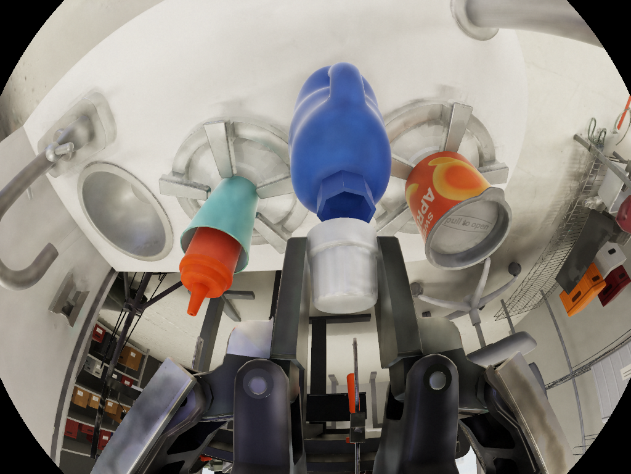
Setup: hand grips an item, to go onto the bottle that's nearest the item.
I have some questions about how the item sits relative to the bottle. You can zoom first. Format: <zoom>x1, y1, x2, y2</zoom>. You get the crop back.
<zoom>270, 150, 450, 330</zoom>
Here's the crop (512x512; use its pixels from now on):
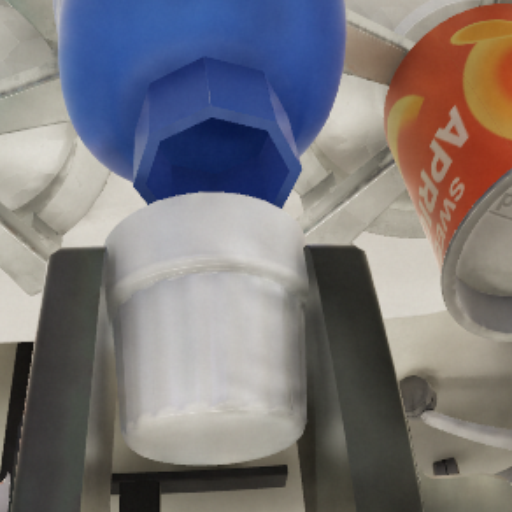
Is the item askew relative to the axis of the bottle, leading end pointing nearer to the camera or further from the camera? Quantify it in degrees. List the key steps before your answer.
Leading end at (204, 254)
20 mm back along its center line: (212, 410)
If it were straight, that would be at (214, 395)
The difference has a component of 17.4 px further from the camera
At about 5.05 px/mm, that's 17.4 / 5.05 = 3.4 mm
Its tail end leans asin(3.4 / 20) = 10° that way, so its leading end points nearer to the camera
=> Nearer, 10 deg
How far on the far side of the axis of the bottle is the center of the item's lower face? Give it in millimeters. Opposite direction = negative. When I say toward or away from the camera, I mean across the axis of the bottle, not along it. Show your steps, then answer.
Leading end at (204, 254), bottle at (218, 178)
Gap along the axis ≈ 3.6 mm
Pushed straight on, it lands at (202, 233)
Its miss has a component of 53.8 px further from the camera
Scale that way ≈ 6.24 px/mm
Offset = 53.8 / 6.24 = 8.6 mm
=> 8.6
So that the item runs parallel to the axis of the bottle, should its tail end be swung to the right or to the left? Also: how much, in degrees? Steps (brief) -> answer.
Leading end at (204, 254)
20 mm back along its center line: (212, 410)
If it were straight, that would be at (214, 395)
The difference has a component of 3.9 px to the left
At about 9.68 px/mm, that's 3.9 / 9.68 = 0.4 mm
Its tail end leans asin(0.4 / 20) = 1° that way, so its leading end points to the right
=> Right, 1 deg
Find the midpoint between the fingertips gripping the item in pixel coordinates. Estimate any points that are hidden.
(206, 299)
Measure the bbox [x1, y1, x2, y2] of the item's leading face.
[101, 188, 306, 305]
